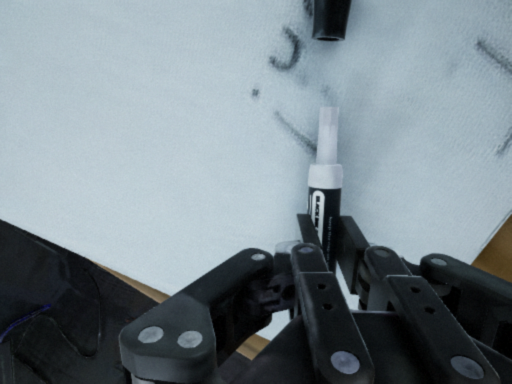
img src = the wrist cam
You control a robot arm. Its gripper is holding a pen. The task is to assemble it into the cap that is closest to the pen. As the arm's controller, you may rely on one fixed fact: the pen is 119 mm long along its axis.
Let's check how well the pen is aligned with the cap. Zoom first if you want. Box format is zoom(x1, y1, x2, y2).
zoom(250, 20, 440, 210)
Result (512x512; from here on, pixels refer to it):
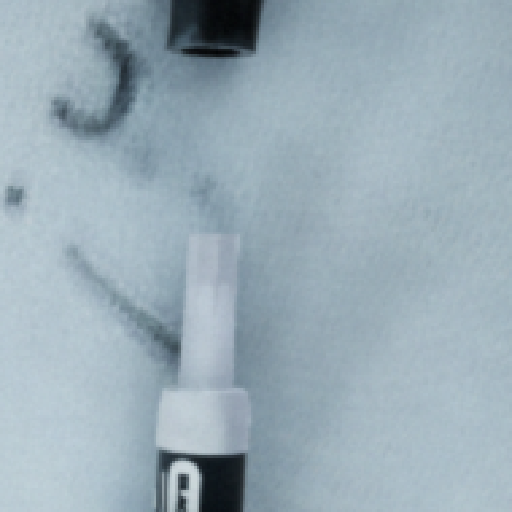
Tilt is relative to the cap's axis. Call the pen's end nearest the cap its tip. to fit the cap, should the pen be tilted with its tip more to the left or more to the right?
right
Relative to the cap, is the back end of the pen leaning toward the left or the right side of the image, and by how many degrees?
Toward the right side, 4 degrees
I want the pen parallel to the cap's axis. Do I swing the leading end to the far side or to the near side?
near side
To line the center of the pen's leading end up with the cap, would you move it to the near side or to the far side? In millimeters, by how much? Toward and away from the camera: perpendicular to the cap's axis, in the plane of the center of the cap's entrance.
Can't tell exactly from this view: probably between 6.0 mm to the near side and 7.0 mm to the far side. A closer look or another angle would help.
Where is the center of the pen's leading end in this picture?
(213, 235)
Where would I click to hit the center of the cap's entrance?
(210, 51)
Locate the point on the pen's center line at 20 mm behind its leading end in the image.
(207, 348)
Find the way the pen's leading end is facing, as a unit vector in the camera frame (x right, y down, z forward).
[0.02, -0.98, -0.18]
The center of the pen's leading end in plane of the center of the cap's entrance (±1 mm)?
no
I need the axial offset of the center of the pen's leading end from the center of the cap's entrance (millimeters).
30.3 mm
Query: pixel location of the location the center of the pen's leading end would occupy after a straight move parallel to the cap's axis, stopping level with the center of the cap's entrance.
(238, 51)
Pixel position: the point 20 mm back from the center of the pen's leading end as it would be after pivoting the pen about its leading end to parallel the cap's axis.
(199, 346)
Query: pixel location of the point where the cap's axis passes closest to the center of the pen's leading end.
(187, 232)
